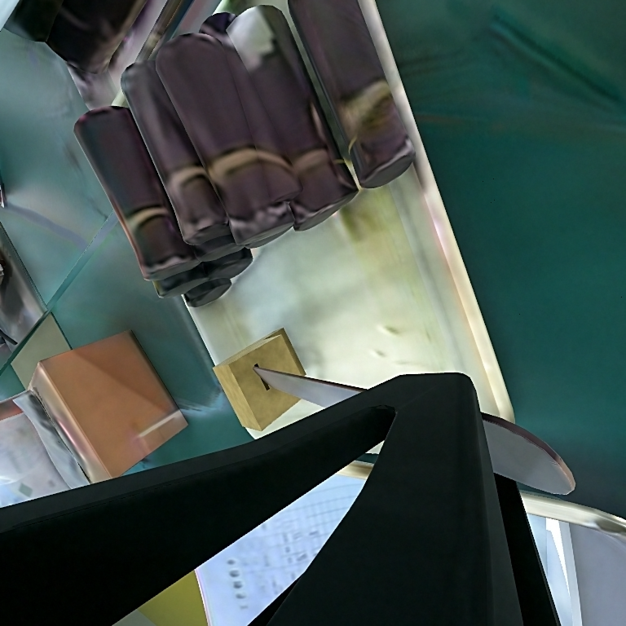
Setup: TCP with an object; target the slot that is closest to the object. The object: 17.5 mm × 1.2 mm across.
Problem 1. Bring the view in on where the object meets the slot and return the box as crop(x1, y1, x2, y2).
crop(190, 310, 340, 460)
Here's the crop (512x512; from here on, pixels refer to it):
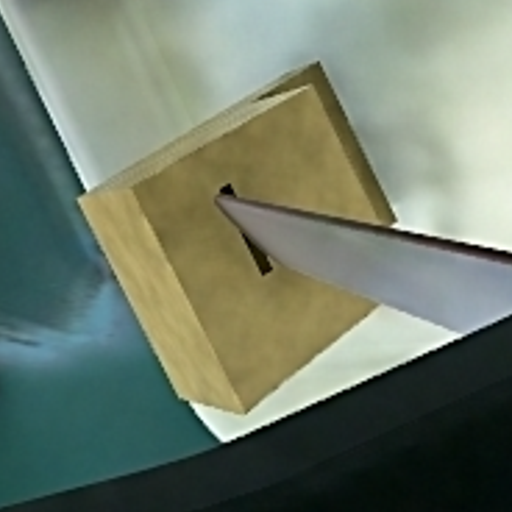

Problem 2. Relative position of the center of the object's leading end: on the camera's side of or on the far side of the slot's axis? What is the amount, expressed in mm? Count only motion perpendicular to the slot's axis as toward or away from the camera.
5.1 mm to the camera's side

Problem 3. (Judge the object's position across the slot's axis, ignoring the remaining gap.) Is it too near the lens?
Yes
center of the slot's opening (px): (246, 229)

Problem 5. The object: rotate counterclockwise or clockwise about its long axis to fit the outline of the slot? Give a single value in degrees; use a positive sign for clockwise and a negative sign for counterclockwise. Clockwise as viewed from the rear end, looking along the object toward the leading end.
+18

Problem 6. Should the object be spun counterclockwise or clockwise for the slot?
Clockwise
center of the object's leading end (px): (240, 226)

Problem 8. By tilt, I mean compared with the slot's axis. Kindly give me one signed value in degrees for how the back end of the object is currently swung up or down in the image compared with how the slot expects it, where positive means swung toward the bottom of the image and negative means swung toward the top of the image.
+6°

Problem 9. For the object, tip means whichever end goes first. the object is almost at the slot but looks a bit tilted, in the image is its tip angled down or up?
its tip is angled up.

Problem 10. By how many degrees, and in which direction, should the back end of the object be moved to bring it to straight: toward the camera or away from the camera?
10°, away from the camera

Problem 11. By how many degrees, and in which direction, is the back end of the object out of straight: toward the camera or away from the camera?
10°, toward the camera
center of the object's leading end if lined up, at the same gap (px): (266, 228)
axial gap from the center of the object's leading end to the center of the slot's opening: 8.3 mm
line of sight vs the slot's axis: 26 degrees
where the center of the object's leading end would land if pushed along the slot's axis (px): (221, 228)
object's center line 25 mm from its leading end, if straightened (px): (309, 221)
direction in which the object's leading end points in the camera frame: [-0.44, 0.12, 0.89]
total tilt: 12 degrees
